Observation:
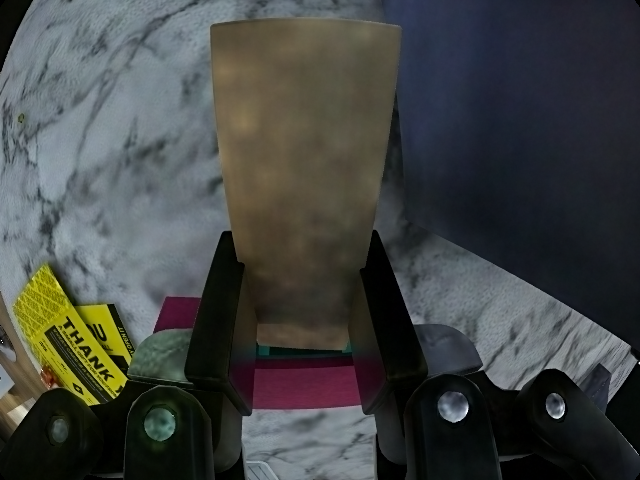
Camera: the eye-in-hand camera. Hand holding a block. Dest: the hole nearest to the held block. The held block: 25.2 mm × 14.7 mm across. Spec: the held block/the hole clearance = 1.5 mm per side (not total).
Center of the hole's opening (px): (304, 330)
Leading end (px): (303, 328)
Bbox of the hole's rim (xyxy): [258, 306, 353, 355]
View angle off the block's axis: 33°
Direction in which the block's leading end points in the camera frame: [-0.04, 0.78, 0.63]
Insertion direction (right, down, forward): [-0.02, 0.78, 0.62]
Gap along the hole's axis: 3.9 mm
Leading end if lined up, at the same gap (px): (304, 323)
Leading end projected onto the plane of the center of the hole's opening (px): (303, 334)
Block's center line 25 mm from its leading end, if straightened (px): (300, 269)
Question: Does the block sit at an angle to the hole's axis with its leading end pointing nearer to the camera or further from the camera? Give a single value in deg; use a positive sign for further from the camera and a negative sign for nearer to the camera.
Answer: 1
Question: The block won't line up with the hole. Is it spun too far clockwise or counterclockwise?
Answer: It's spun 5° too far clockwise.
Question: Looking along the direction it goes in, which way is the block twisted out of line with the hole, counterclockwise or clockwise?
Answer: It's twisted 5° clockwise out of line.
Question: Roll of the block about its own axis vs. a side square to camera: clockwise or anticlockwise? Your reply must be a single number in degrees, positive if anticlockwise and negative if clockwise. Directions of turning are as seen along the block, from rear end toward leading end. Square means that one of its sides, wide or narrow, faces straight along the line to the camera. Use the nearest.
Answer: -4
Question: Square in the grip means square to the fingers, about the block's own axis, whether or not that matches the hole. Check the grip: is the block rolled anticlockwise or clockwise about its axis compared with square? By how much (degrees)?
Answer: 6° clockwise
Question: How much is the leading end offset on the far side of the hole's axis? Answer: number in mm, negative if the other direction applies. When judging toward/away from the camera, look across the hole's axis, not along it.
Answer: -1.8
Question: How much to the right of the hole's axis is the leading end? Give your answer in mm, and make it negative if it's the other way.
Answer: -0.4
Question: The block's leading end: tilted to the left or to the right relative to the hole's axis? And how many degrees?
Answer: 1° left
